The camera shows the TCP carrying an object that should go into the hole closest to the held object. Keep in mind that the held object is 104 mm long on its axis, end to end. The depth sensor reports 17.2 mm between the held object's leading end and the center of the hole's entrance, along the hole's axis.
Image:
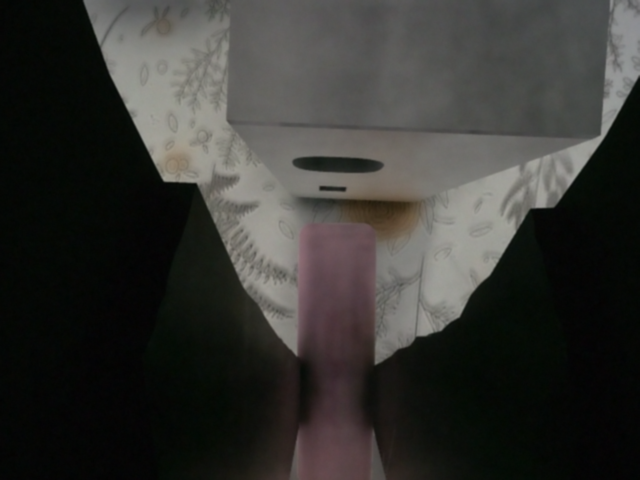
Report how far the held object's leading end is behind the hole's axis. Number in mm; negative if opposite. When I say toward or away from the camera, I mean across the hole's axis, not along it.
-1.6
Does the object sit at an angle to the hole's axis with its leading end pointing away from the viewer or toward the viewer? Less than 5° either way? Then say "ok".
ok
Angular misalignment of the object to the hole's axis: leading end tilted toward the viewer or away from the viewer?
Toward
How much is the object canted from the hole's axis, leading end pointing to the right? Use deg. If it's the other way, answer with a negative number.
-2
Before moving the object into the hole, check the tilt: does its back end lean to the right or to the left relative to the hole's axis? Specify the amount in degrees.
2° right
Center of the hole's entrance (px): (337, 165)
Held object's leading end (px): (337, 223)
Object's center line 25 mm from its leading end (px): (336, 305)
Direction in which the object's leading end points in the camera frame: [0.01, -1.00, -0.09]
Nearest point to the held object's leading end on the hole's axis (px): (334, 223)
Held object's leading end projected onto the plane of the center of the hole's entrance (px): (340, 164)
